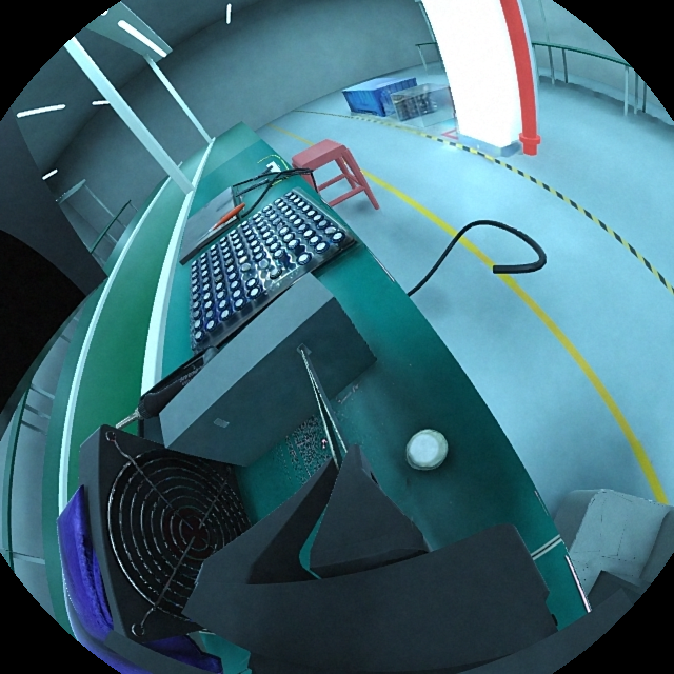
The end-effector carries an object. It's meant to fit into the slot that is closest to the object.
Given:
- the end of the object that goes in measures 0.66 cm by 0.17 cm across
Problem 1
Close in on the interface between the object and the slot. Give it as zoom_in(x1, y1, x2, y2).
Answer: zoom_in(260, 300, 370, 410)
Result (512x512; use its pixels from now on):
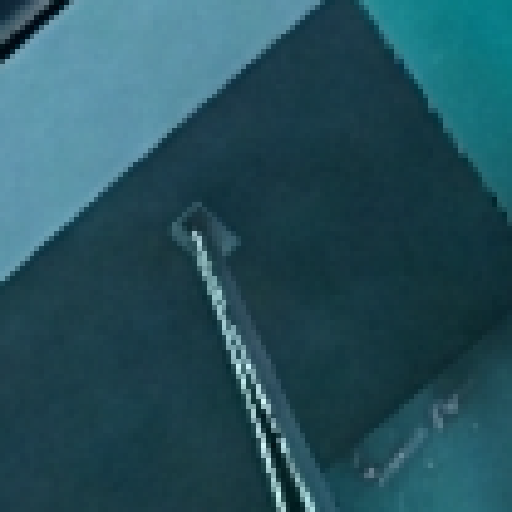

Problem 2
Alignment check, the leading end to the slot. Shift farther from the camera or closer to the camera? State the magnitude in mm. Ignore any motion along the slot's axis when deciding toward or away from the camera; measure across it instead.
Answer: 5.0 mm farther

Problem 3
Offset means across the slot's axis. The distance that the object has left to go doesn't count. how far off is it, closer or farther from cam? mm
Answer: closer, 5.0 mm

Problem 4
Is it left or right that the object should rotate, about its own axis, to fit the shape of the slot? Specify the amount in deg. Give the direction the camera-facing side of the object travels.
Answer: Can't tell exactly from this view: somewhere between 13 degrees left and 18 degrees right. A closer look or another angle would help.

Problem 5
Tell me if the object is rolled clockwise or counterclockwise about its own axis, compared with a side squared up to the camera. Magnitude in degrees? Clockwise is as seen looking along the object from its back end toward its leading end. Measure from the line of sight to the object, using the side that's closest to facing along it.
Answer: Unclear from this view: probably between 2 degrees clockwise and 30 degrees counterclockwise. A closer look or another angle would help.

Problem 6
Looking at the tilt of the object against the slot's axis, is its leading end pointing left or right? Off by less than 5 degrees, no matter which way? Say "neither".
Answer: Right

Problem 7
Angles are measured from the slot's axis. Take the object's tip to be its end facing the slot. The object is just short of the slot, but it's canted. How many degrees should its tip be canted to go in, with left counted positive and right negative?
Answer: +13°

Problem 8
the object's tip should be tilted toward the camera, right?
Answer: no

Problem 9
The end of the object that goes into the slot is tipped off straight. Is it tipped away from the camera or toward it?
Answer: toward

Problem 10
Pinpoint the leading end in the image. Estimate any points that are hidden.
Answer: [204, 241]

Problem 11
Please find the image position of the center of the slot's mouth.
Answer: [204, 236]

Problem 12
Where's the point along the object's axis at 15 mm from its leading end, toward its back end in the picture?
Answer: [247, 358]

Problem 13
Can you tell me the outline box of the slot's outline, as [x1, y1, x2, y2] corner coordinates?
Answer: [174, 207, 234, 263]

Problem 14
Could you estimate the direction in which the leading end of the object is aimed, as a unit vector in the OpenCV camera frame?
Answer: [-0.36, -0.80, 0.47]

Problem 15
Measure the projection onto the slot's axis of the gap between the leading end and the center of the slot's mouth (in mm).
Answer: 4.9

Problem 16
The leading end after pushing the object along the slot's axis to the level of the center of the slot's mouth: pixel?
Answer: [185, 215]

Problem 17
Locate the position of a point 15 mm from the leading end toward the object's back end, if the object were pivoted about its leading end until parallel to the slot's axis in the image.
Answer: [268, 330]
